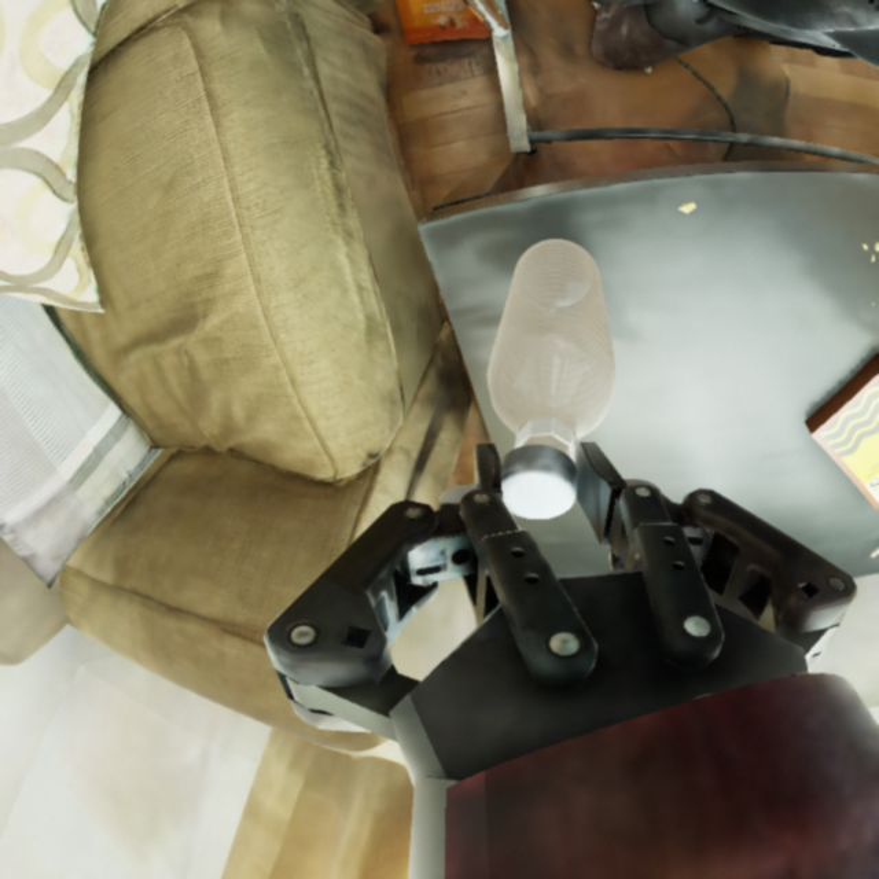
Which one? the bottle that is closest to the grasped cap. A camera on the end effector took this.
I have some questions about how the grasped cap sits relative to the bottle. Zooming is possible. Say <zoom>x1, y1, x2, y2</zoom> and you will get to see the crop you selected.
<zoom>460, 400, 600, 540</zoom>
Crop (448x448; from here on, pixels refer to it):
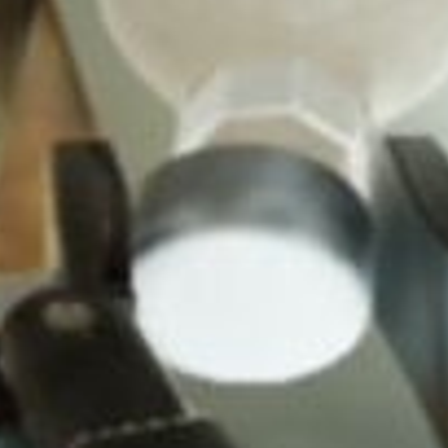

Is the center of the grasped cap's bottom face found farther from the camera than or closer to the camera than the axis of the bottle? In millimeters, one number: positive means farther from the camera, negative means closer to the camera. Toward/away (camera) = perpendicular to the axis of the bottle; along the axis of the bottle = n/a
0

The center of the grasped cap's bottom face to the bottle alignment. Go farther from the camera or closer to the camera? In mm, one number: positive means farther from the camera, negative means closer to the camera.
0

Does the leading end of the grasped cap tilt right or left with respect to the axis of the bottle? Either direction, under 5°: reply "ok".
ok

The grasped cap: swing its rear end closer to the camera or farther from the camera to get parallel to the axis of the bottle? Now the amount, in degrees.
4° closer

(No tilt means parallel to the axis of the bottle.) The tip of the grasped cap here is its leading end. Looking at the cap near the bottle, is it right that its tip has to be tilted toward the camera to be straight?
No

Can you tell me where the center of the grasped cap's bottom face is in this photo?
(248, 228)

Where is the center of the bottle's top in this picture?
(270, 178)

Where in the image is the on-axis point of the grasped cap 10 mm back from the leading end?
(242, 293)

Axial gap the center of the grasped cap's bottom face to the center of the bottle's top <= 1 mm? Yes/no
no

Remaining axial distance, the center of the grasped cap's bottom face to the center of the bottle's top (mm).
9 mm

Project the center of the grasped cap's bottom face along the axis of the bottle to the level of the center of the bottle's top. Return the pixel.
(253, 177)

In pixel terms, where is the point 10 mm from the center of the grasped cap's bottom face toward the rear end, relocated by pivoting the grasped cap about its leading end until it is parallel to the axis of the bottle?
(242, 289)

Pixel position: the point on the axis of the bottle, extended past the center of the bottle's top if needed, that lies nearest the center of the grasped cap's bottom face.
(265, 229)
